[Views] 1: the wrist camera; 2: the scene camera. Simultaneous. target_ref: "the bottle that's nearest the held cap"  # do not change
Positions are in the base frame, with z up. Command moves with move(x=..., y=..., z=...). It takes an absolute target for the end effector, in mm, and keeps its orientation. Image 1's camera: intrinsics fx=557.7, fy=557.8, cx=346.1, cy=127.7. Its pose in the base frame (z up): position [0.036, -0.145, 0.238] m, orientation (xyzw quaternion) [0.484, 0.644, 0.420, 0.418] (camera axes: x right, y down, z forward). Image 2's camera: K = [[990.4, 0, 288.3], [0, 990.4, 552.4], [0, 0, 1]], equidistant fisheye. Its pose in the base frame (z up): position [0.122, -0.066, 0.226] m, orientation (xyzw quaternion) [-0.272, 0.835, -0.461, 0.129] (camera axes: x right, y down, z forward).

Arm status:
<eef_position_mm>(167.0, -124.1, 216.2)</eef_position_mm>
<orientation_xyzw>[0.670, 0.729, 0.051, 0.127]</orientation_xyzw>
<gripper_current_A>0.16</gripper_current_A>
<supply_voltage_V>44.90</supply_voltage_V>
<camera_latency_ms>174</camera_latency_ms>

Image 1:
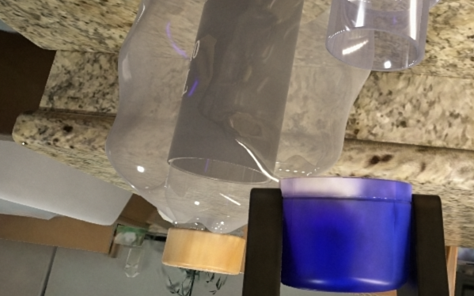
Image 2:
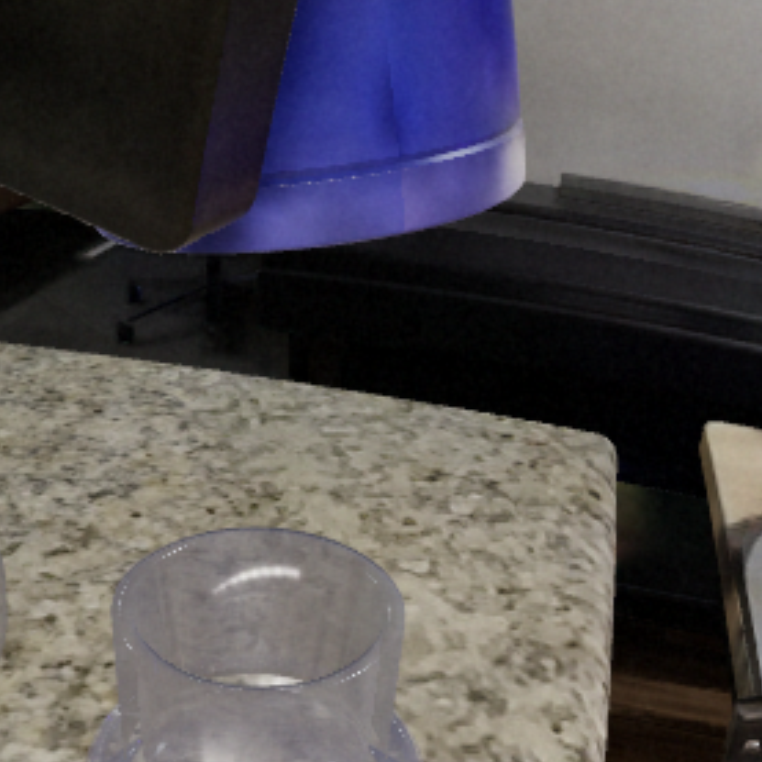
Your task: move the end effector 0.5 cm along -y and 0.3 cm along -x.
move(x=164.0, y=-129.1, z=216.2)
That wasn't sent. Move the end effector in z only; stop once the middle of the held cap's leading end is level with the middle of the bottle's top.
move(x=167.0, y=-124.1, z=181.2)
